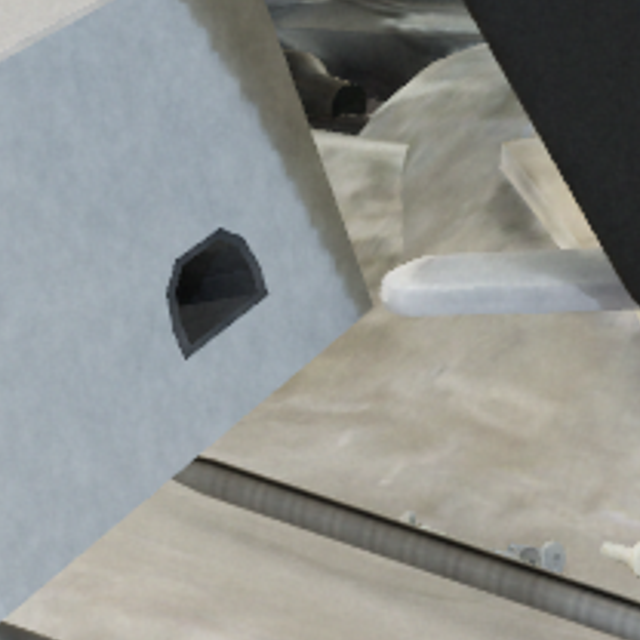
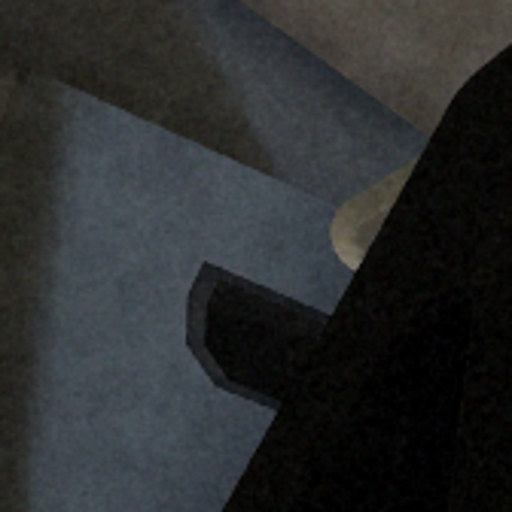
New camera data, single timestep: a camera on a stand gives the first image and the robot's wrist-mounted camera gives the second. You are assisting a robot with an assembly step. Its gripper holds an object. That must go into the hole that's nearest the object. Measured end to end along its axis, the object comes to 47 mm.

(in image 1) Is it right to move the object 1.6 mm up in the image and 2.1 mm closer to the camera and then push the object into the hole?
Not yet. Tilt the object's tail end 7 degrees up in the image and 3 degrees closer to the camera, pivoting on its leading end. Then make that move, and guide it straight in.
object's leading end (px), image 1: (383, 282)
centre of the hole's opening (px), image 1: (213, 285)
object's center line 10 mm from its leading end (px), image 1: (541, 276)
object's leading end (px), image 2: (364, 268)
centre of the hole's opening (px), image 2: (282, 353)
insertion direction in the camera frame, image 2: [-0.52, 0.19, 0.84]
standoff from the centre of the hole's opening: 10.6 mm
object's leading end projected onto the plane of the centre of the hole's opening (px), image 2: (265, 301)
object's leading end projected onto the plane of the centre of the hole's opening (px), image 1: (237, 306)

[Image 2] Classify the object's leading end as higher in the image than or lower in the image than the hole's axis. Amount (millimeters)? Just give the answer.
higher, 2.7 mm

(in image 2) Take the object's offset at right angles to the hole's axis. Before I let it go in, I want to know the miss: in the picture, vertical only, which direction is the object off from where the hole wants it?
Up
